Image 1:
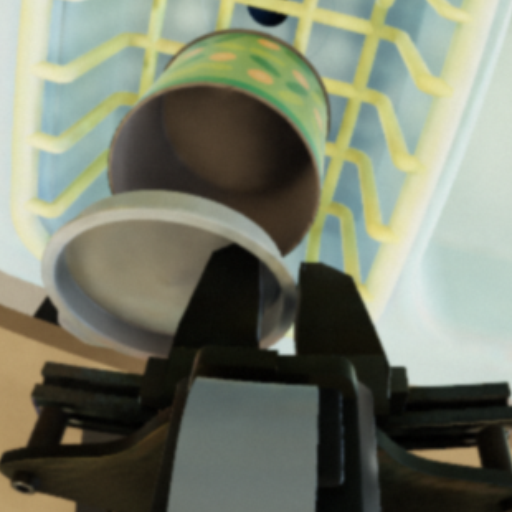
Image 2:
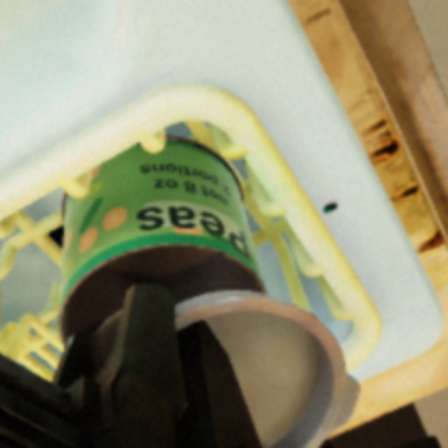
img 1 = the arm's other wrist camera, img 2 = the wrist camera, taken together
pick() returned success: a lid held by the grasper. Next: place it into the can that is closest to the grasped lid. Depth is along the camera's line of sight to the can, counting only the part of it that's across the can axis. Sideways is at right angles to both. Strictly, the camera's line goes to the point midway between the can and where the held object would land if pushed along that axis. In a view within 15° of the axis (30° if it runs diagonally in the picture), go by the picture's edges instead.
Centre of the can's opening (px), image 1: [210, 185]
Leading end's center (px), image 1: [172, 270]
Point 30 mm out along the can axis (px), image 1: [185, 242]
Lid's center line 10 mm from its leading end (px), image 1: [166, 300]
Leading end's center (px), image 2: [218, 382]
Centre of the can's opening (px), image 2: [166, 322]
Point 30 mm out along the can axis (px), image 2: [175, 407]
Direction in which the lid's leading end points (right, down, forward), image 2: [-0.25, -0.40, 0.88]
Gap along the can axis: 27 mm
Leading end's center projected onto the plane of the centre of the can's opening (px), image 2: [205, 309]
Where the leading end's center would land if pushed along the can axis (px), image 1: [195, 218]
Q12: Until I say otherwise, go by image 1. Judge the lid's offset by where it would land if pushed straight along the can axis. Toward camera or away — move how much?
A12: 13 mm toward the camera.
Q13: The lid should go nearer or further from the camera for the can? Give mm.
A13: Nearer, 13 mm.
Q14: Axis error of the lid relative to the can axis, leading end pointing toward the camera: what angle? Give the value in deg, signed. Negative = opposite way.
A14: 11
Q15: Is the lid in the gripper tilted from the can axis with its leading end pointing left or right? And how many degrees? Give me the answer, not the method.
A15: Left, 10°
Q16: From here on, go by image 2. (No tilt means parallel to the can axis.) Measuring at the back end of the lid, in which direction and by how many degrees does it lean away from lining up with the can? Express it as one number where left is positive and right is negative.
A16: -8°
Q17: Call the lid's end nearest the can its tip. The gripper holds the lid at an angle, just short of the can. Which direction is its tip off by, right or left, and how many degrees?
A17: Left, 8 degrees
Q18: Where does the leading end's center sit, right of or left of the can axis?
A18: Right
